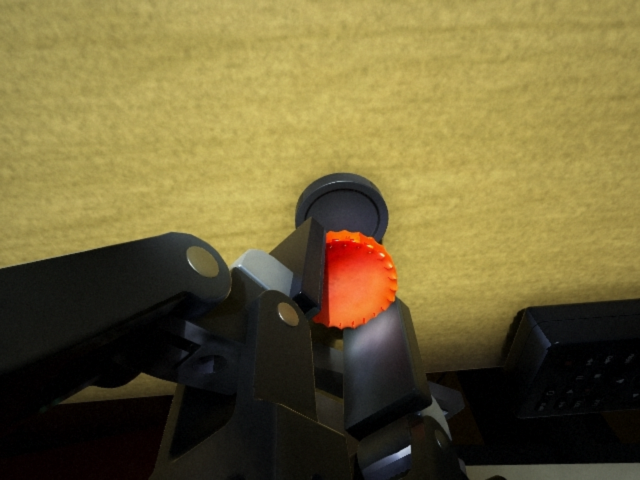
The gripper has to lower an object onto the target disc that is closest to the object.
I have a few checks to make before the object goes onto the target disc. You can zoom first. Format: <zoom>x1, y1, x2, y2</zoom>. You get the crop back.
<zoom>200, 130, 440, 370</zoom>
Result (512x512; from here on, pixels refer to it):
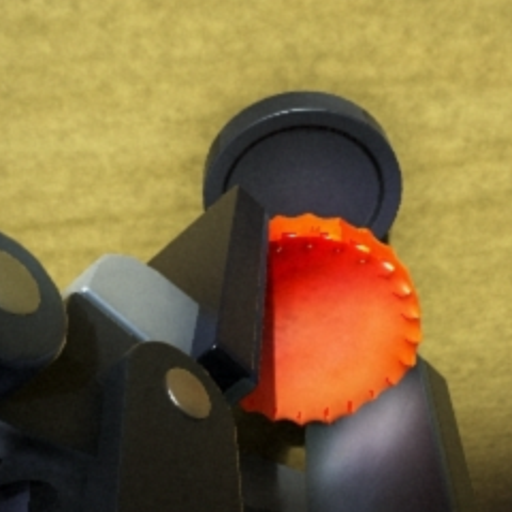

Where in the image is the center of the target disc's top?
(303, 199)

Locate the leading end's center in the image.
(305, 311)

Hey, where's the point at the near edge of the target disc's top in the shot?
(287, 109)

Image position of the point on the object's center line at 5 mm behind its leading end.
(304, 330)

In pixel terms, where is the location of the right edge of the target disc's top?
(403, 180)

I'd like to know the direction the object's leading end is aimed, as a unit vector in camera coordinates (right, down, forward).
[0.06, -0.47, 0.88]

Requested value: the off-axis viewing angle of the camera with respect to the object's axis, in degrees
33

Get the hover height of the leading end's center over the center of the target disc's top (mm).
19.8

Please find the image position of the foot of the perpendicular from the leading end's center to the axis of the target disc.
(318, 275)

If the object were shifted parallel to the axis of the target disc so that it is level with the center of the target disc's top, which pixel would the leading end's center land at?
(291, 232)

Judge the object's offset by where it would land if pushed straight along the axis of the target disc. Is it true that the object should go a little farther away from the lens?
No

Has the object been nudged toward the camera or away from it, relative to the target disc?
Away from it

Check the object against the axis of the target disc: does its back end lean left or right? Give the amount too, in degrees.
6° left

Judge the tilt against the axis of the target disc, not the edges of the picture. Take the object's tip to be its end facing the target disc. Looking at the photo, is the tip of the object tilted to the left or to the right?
To the right.

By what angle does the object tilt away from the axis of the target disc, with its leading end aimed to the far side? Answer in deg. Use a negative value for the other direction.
8

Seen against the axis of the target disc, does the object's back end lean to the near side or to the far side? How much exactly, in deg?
8° to the near side

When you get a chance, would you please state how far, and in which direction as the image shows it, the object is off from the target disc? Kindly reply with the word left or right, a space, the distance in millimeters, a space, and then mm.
left 2.8 mm

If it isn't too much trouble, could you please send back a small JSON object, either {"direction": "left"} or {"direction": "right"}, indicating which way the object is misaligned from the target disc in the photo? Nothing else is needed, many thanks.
{"direction": "left"}
